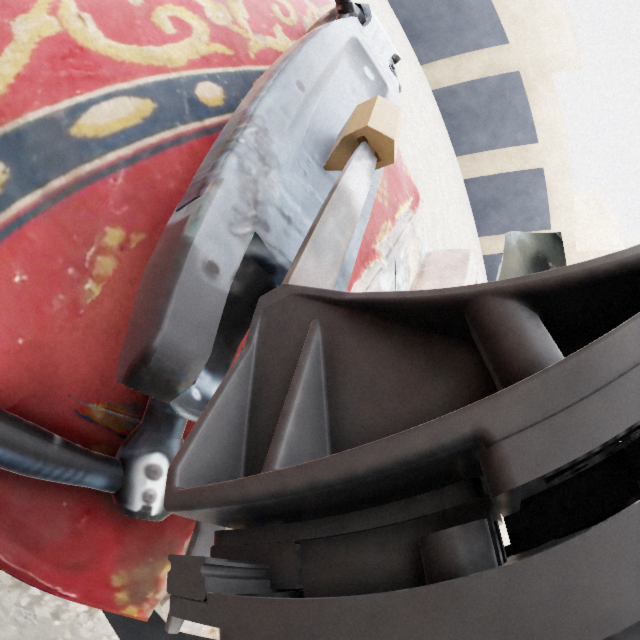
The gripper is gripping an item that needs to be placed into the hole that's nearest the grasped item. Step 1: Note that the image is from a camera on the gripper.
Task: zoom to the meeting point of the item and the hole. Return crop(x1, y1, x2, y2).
crop(300, 80, 440, 220)
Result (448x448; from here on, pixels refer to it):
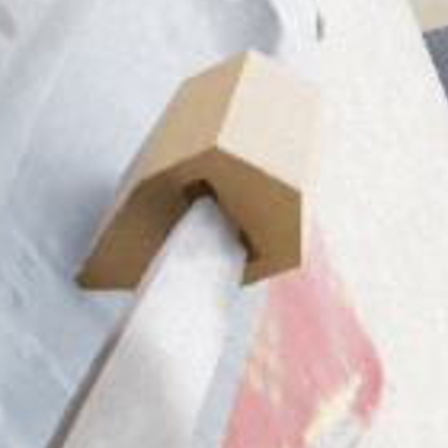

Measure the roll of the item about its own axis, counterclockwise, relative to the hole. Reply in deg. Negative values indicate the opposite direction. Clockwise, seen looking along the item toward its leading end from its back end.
-0.2

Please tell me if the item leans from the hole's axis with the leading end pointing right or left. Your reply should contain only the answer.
right

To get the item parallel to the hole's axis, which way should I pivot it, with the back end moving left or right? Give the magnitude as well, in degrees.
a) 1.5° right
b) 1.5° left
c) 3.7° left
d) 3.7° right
d

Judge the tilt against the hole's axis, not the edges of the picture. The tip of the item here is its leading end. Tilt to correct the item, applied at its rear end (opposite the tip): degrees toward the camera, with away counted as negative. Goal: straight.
-5.5°

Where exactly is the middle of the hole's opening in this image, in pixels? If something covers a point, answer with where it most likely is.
[221, 223]

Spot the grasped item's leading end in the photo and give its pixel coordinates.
[223, 225]

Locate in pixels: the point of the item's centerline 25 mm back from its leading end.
[195, 286]

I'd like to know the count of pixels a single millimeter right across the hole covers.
5.1

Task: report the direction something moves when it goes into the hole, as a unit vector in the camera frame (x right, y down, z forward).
[0.27, -0.87, 0.41]

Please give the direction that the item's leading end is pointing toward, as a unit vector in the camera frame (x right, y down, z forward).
[0.31, -0.81, 0.49]

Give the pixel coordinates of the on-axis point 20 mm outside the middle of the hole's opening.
[203, 280]

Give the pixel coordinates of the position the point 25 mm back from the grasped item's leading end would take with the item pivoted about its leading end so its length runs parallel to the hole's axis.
[200, 299]

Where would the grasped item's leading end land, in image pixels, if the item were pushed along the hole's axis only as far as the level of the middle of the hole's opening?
[224, 223]
